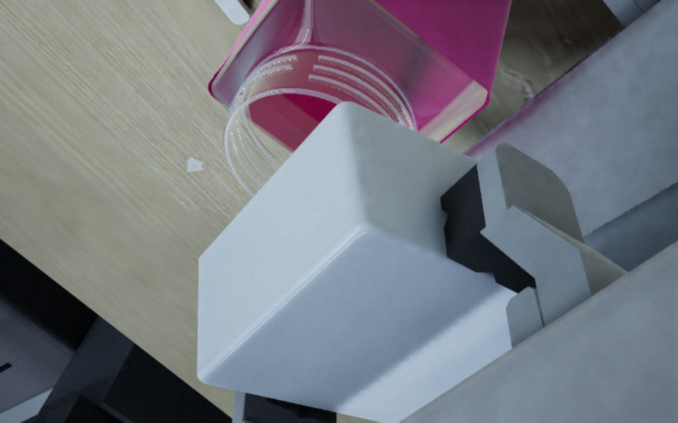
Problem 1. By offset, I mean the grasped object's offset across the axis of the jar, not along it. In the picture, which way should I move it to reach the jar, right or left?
left
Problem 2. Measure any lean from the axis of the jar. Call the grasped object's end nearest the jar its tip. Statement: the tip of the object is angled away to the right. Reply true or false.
false
